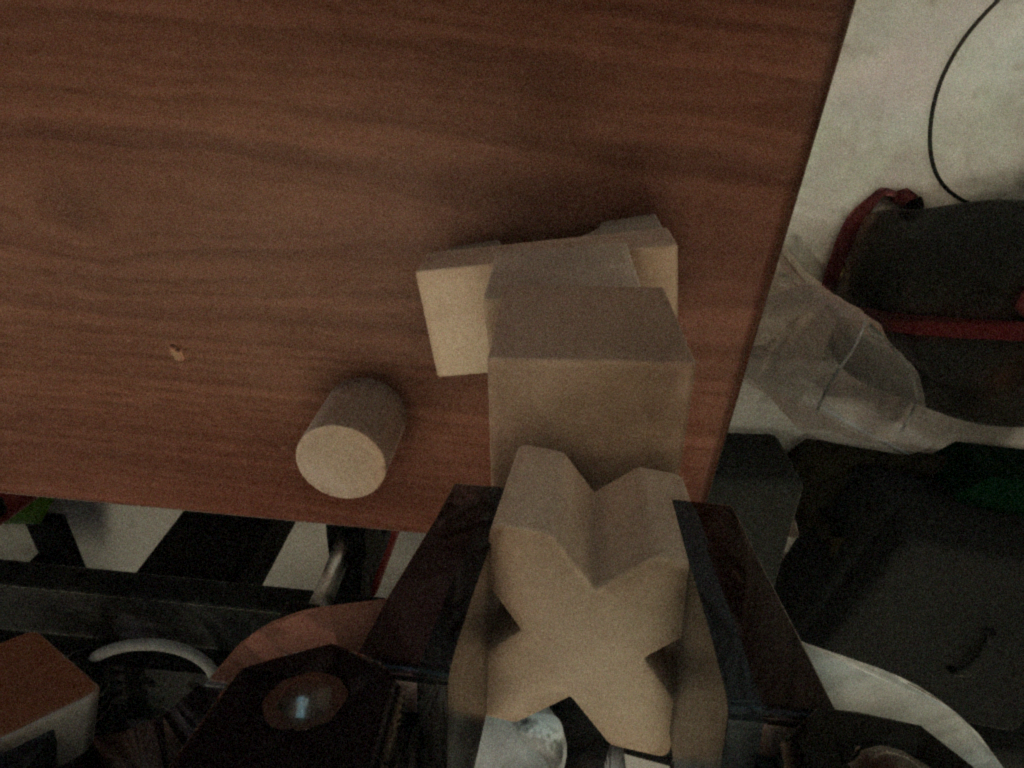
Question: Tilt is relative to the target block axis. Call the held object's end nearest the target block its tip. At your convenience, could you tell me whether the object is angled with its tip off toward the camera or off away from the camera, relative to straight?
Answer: Away
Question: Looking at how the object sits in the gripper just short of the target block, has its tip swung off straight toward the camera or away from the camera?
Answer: Its tip has swung 16° away from the camera.
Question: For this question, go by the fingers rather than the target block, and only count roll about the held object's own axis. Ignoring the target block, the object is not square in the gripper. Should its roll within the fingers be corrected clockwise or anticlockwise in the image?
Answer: Anticlockwise
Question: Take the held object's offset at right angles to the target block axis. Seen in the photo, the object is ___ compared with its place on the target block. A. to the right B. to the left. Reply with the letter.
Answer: B
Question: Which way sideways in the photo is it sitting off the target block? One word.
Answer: left
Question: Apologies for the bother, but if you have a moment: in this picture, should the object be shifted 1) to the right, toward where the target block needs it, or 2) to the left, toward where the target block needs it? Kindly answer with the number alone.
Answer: 1
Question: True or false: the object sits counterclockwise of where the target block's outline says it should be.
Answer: False.
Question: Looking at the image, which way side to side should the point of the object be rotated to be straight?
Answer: Left
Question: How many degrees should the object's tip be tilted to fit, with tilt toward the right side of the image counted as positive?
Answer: -2°
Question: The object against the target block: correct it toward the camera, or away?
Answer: toward the camera
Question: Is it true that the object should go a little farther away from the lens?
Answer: No
